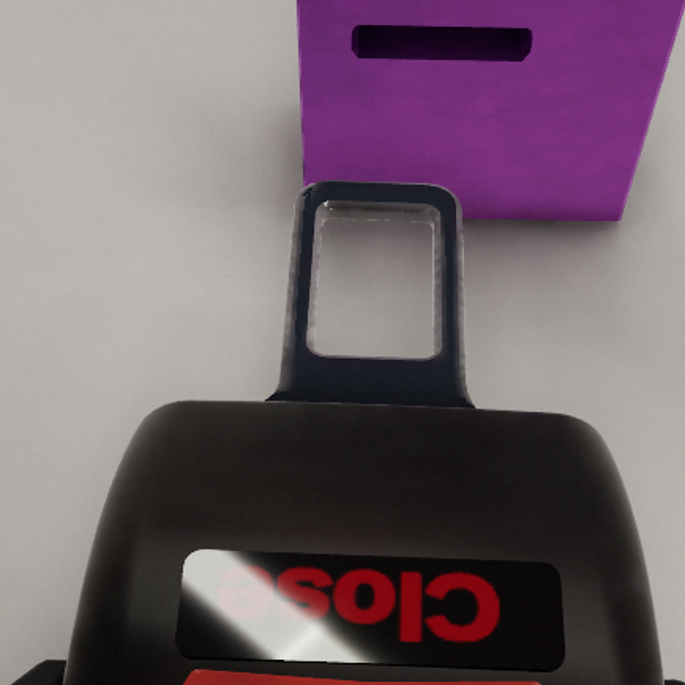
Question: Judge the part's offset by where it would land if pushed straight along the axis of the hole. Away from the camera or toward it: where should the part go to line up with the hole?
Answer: Toward it
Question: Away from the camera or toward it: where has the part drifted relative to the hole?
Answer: Away from it
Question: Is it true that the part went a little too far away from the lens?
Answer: Yes
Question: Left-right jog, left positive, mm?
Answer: -8 mm
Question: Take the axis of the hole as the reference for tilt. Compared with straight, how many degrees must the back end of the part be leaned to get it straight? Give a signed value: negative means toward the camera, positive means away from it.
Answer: +8.7°
